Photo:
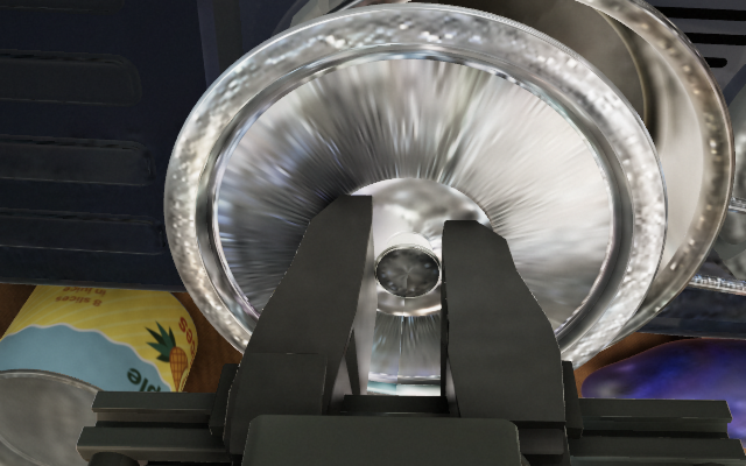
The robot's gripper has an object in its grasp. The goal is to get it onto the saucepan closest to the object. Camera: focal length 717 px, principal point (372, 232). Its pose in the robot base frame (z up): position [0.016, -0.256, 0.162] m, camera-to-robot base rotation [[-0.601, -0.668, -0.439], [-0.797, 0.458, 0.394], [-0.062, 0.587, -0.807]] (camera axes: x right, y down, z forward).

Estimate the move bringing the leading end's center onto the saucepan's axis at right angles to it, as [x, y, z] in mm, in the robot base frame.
[-2.5, -14.7, 0.0]
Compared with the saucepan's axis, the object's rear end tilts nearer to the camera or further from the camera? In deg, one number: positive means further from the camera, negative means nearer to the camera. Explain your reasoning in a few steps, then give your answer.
If it were straight, the object would be seen about 37° from end-on
It's seen about 37° from end-on
Its rear end leans 37 - 37 = 0°
Final answer: 0
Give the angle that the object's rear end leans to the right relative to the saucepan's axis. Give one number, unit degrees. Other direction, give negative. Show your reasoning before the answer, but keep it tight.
Leading end at (409, 241)
10 mm back along its center line: (407, 271)
If it were straight, that would be at (408, 271)
The difference has a component of 0.7 px to the left
At about 5.1 px/mm, that's 0.7 / 5.1 = 0.1 mm
Its rear end leans asin(0.1 / 10) = 1° that way, so its leading end points to the right
Final answer: -1
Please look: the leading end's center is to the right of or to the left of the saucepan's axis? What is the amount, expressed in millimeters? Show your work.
Leading end at (409, 241), saucepan at (476, 214)
Gap along the axis ≈ 0.9 mm
Pushed straight on, it lands at (409, 238)
Its miss has a component of 67.3 px to the left
Scale that way ≈ 4.9 px/mm
Offset = 67.3 / 4.9 = 13.7 mm
Final answer: 13.7 mm left
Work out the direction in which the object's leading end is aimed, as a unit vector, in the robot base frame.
[0.00, -0.01, -1.00]
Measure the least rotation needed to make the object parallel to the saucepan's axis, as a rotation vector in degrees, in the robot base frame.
[1, 0, 0]
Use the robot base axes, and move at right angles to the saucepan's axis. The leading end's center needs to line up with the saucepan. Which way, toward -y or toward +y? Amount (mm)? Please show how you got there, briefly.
Move to the right ≈ 13.7 mm, along [-0.54, -0.84, 0.00]
Move further from the camera ≈ -5.7 mm, along [-0.84, 0.54, 0.00]
y: 13.7 × -0.84 + -5.7 × 0.54 = -14.6 mm
Final answer: 14.6 mm -y
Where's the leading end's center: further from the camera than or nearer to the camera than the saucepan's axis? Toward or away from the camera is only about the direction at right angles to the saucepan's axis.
further
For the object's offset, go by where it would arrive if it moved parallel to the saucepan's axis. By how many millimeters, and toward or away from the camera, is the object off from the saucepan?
5.7 mm away from the camera.
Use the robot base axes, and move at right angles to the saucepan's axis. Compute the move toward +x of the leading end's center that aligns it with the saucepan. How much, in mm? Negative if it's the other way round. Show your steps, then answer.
Move to the right ≈ 13.7 mm, along [-0.54, -0.84, 0.00]
Move further from the camera ≈ -5.7 mm, along [-0.84, 0.54, 0.00]
x: 13.7 × -0.54 + -5.7 × -0.84 = -2.6 mm
Final answer: -2.6
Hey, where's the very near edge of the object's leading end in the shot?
(397, 41)
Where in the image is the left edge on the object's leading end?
(208, 244)
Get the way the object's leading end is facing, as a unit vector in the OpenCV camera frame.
[0.07, -0.59, 0.80]
